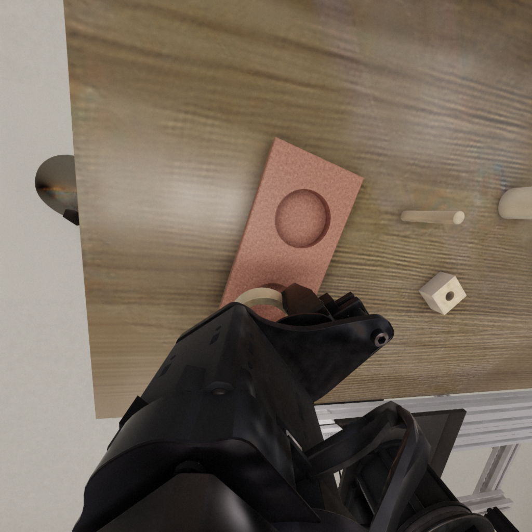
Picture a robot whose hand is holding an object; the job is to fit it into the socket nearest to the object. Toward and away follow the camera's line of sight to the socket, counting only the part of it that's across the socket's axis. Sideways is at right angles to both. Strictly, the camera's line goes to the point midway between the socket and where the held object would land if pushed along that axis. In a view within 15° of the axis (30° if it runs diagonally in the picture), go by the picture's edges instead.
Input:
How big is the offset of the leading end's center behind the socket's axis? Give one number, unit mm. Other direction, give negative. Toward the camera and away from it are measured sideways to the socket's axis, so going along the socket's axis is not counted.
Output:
-15.6
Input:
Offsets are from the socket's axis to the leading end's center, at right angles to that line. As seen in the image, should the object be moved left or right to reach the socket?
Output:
Right
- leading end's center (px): (261, 315)
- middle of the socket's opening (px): (270, 308)
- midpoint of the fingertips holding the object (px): (263, 319)
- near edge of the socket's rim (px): (261, 285)
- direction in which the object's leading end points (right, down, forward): [-0.07, -0.29, 0.95]
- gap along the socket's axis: 33.4 mm
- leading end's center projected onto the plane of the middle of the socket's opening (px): (254, 296)
